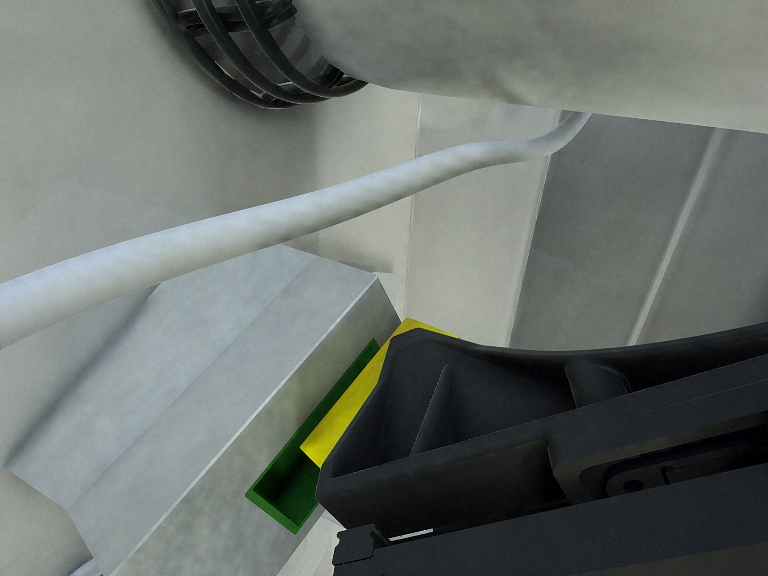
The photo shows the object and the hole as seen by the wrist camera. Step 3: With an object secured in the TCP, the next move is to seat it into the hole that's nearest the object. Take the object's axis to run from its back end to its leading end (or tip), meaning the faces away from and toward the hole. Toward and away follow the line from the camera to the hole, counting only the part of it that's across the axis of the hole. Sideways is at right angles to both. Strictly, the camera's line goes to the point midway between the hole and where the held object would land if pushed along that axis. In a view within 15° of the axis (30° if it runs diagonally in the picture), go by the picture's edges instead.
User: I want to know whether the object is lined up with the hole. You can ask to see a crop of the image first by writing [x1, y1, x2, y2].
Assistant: [120, 136, 560, 576]
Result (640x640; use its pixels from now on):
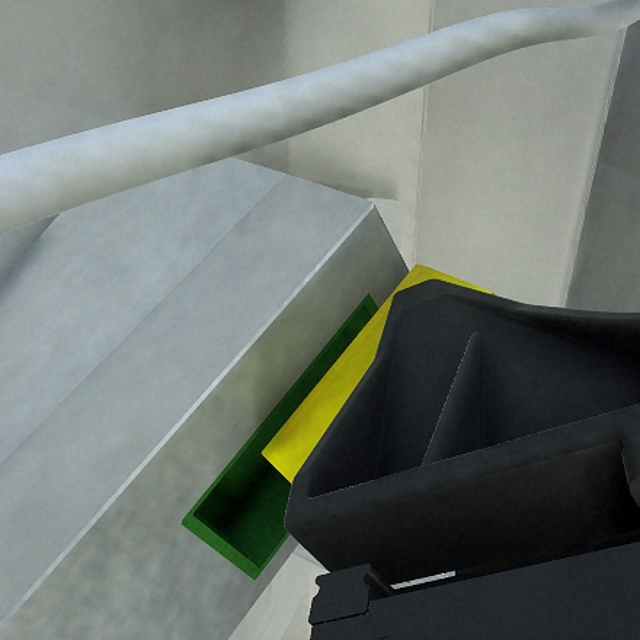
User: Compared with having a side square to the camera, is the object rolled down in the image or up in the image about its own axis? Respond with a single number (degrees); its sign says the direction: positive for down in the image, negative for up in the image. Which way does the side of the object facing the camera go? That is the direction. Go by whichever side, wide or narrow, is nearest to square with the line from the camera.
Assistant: -14.1
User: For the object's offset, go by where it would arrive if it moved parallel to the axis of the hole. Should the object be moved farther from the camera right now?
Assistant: No
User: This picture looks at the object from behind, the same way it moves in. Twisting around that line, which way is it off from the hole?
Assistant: Counterclockwise.
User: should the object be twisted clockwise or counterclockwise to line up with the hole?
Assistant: clockwise
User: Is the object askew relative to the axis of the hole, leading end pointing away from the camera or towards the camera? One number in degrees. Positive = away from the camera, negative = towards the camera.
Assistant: 15.1
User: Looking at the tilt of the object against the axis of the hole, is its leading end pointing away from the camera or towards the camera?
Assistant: away
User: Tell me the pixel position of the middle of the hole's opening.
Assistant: (312, 435)
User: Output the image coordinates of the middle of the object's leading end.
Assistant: (374, 388)
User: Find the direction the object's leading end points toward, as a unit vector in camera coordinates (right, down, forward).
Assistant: [-0.56, -0.11, 0.82]
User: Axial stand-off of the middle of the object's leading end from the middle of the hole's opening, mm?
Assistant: 9 mm
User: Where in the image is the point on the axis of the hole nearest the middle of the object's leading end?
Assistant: (335, 450)
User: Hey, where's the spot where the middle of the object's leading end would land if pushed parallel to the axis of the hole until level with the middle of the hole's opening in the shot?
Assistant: (350, 375)
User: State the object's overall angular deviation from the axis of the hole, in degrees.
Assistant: 15.1°
